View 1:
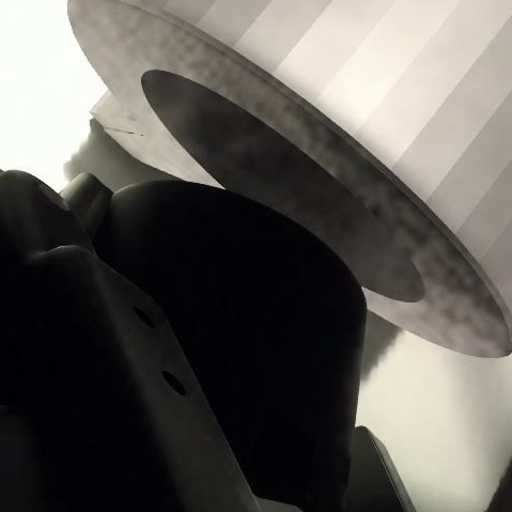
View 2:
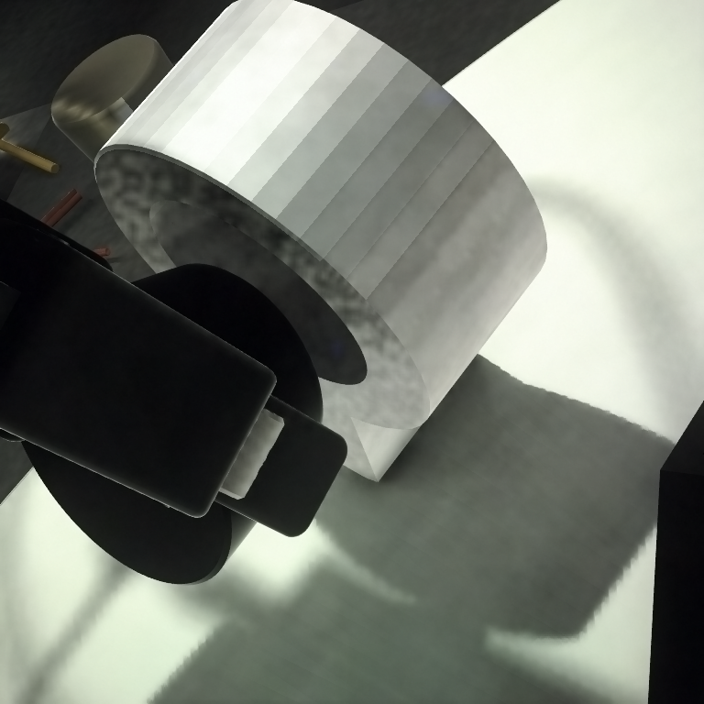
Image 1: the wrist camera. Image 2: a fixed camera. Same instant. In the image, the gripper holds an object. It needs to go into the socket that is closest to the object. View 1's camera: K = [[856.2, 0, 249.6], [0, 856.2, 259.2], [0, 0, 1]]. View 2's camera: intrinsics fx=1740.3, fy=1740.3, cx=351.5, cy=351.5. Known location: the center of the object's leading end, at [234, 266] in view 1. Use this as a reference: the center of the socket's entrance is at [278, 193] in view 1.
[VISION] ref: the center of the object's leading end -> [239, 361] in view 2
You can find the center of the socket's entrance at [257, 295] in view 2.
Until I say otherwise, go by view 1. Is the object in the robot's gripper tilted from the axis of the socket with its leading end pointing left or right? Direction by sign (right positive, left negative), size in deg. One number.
-12
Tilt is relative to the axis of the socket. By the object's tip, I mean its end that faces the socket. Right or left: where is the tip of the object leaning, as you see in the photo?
left
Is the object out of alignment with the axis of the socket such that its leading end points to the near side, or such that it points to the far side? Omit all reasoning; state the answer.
far side
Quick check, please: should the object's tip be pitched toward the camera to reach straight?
Yes
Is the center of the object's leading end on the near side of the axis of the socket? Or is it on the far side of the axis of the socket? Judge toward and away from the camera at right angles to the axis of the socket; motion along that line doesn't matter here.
far side
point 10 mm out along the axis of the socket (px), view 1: [240, 240]
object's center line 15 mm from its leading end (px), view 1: [199, 342]
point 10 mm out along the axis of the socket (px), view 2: [227, 330]
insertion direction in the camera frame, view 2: [0.59, -0.75, 0.30]
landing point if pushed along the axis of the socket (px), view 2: [278, 314]
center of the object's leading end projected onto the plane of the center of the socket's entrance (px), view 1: [282, 205]
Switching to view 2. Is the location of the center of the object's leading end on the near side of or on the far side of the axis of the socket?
far side
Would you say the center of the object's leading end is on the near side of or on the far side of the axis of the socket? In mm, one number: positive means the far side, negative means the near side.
+0.9
